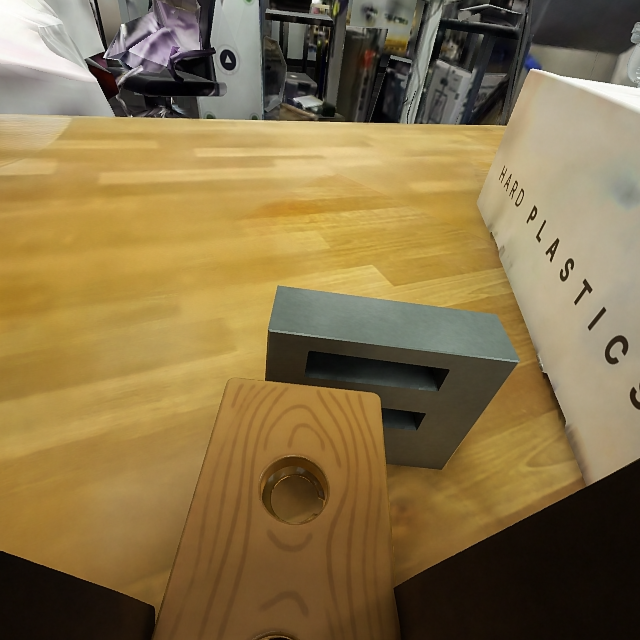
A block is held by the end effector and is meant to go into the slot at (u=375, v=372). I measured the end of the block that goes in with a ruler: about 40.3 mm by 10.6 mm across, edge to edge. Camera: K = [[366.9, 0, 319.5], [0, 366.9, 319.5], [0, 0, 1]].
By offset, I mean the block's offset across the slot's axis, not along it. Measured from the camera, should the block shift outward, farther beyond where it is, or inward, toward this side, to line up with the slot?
Outward
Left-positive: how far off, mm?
20.5 mm
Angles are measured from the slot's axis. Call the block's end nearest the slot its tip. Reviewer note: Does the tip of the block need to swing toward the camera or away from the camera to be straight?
The tip needs to swing 3° away from the camera.
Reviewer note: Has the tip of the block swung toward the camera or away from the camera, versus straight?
The tip has swung 3° toward the camera.
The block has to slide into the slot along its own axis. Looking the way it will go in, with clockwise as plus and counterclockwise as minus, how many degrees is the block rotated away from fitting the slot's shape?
-3°
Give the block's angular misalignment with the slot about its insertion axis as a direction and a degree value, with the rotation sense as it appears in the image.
anticlockwise 3 deg
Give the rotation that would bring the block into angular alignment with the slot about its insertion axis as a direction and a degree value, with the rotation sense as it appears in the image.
clockwise 3 deg
